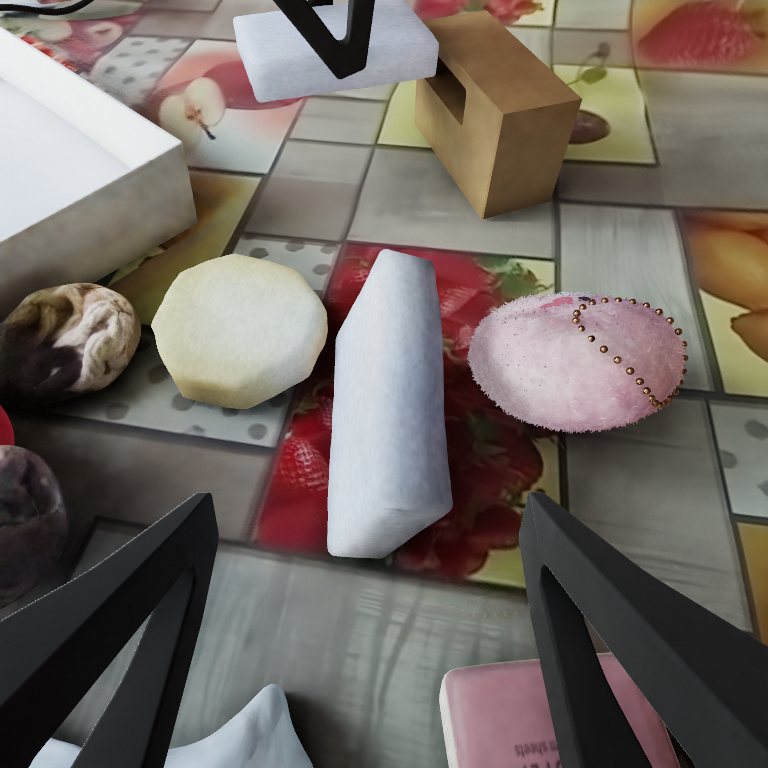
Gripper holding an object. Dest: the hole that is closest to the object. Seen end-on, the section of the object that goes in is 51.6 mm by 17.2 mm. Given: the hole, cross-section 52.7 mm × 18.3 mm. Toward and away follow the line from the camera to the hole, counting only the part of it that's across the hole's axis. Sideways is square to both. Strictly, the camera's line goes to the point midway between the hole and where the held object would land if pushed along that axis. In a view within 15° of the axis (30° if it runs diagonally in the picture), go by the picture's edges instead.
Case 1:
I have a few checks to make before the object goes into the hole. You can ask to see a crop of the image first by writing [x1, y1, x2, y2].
[160, 0, 500, 340]
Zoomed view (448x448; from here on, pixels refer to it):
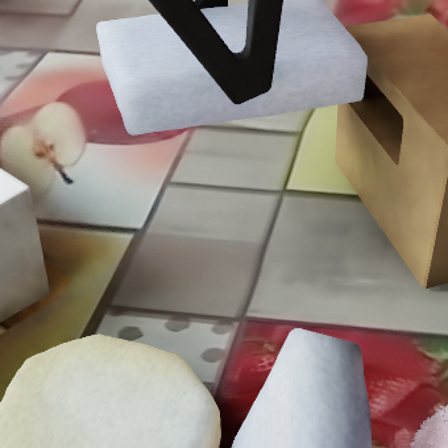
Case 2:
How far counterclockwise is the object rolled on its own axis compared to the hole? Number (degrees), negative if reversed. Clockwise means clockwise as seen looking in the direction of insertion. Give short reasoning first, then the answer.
Across its leading end, its midline runs from [340, 69] to [344, 22]
Matched to the hole, that would run from [341, 69] to [344, 22]
So it's rolled about 2° clockwise
So: -2
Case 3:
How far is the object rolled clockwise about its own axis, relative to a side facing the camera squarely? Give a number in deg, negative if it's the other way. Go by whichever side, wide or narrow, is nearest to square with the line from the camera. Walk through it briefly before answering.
Across its leading end, its midline runs from [340, 69] to [344, 22]
Square to the camera, that would run from [344, 71] to [341, 20]
So it's rolled about 25° clockwise
So: 25
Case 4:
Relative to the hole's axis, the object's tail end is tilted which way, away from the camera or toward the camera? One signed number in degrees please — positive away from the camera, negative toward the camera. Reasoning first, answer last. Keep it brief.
Leading end at [342, 46]
50 mm back along its center line: [217, 63]
If it were straight, that would be at [217, 66]
The difference has a component of 0.1 px toward the camera
At about 0.6 px/mm, that's 0.1 / 0.6 = 0.2 mm
Its tail end leans asin(0.2 / 50) = 0° that way
So: 0
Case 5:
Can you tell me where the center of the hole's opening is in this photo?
[373, 109]
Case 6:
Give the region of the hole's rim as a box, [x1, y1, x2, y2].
[346, 54, 404, 167]
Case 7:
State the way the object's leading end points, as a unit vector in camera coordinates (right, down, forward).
[0.94, -0.26, 0.20]
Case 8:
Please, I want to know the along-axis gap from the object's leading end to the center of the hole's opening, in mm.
6.3 mm
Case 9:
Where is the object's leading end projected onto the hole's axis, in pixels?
[358, 112]
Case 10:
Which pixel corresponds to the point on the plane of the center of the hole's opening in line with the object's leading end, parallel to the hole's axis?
[357, 44]
